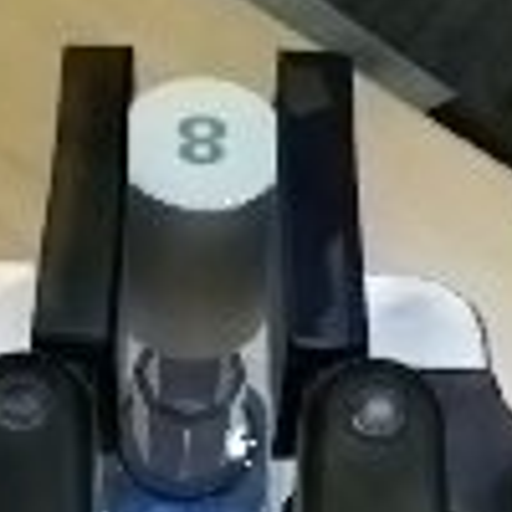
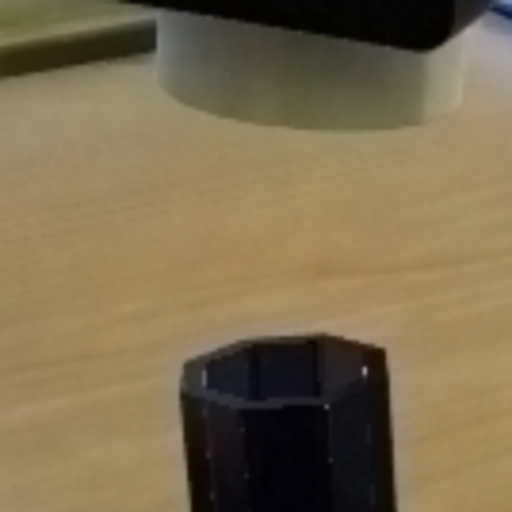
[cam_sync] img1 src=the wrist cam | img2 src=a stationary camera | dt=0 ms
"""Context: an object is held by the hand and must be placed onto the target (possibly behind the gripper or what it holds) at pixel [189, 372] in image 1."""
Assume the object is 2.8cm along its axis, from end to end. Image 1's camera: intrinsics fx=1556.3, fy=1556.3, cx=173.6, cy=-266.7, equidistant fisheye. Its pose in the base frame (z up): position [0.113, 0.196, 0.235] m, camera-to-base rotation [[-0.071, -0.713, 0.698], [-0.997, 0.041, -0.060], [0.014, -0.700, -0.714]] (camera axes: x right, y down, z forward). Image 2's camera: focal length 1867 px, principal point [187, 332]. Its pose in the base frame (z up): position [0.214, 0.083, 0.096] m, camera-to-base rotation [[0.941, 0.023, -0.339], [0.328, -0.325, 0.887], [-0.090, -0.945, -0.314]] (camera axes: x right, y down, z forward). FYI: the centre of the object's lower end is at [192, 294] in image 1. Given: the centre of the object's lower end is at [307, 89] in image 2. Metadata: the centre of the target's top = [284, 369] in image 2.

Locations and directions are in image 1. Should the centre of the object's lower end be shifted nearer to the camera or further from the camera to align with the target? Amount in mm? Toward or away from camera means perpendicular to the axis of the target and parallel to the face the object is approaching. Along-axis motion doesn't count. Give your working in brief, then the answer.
Image 1: leading end at [192, 294], target at [189, 372]
Image 2: leading end at [307, 89], target at [284, 369]
Let g be the gap along the axis, d the offset away from image 1's camera, and s the offset to the right in image 1
s ≈ -0.3 mm
In image 1 it looks 8.8 mm out along the axis: 0.36 g + 0.93 d = 8.8
In image 2 it looks 16.1 mm out along the axis: 0.94 g - 0.14 d - 0.3 s = 16.1
Solving: g = 17.4 mm, d = 2.7 mm
Final answer: 2.7 mm nearer
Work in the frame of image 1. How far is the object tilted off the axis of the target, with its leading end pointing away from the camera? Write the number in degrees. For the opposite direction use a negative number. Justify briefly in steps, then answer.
If it were straight, the object would be seen about 24° from end-on
It's seen about 33° from end-on
Its back end leans 33 - 24 = 9° further from the camera, so its leading end points nearer to the camera
Final answer: -9
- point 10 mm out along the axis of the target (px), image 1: [191, 341]
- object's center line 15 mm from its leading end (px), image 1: [197, 215]
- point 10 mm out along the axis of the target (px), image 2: [272, 212]
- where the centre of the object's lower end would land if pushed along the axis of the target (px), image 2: [326, 371]
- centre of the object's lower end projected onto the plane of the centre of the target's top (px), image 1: [188, 351]
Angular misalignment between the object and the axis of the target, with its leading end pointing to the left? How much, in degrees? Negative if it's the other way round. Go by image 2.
+9
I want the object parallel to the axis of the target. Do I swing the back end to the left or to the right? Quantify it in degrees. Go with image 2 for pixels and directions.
9° left
